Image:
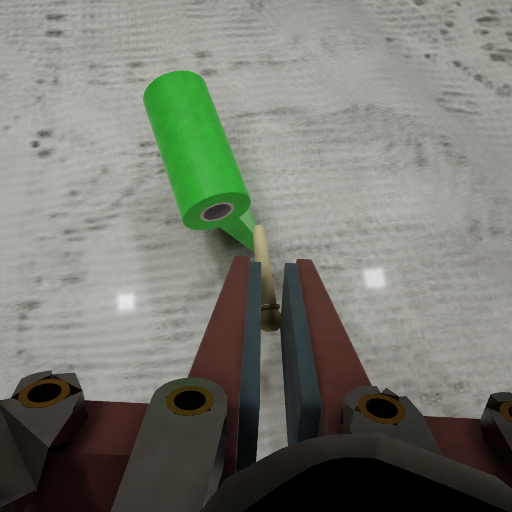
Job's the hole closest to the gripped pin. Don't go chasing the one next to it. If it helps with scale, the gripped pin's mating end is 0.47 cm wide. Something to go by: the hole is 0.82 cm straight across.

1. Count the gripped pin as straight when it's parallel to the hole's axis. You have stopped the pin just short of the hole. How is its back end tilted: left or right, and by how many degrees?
Left, 13°
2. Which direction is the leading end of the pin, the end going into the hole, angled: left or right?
right
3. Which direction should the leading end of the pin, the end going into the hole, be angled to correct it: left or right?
left
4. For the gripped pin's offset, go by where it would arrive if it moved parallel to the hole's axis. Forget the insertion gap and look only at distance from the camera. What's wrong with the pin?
Too far from the camera.
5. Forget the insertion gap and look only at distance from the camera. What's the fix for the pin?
Move it toward the camera.
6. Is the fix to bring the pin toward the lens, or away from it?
Toward the lens, 4.5 mm.
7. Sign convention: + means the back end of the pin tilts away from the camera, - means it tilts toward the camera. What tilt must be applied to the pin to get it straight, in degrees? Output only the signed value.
-6
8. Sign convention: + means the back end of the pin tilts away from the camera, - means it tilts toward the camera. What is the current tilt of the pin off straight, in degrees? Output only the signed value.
+6
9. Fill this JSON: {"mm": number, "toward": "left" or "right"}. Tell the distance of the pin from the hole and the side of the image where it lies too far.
{"mm": 9.4, "toward": "right"}
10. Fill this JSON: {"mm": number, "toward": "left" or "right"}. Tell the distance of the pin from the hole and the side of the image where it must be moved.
{"mm": 9.4, "toward": "left"}
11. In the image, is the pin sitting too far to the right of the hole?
Yes
